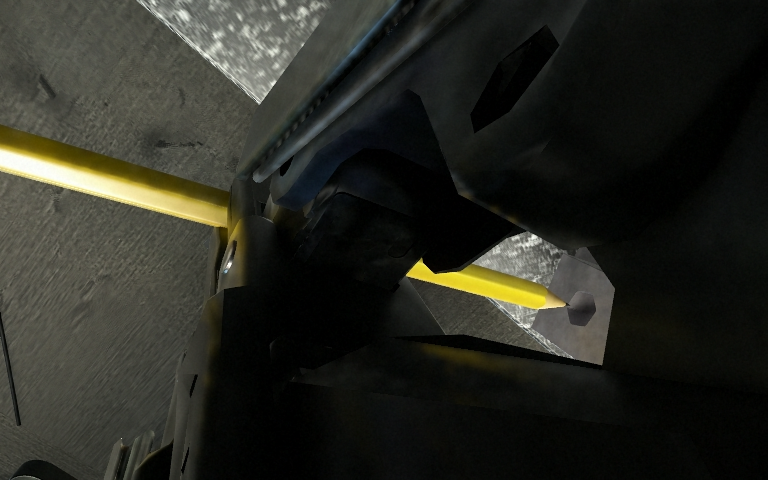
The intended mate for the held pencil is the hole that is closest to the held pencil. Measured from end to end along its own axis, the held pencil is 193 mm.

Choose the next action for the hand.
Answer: Tilt the held pencil's rear end 7° away from the viewer, pivoting on its leading end. Move the held pencil 3.1 mm toward the viewer. Then guide it straight in.
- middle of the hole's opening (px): (581, 308)
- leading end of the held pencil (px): (570, 305)
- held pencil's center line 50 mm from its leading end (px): (446, 271)
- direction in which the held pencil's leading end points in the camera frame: [0.82, 0.24, 0.52]
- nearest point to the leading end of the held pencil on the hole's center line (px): (577, 307)
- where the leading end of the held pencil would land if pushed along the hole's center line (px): (573, 306)
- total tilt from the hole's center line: 7°
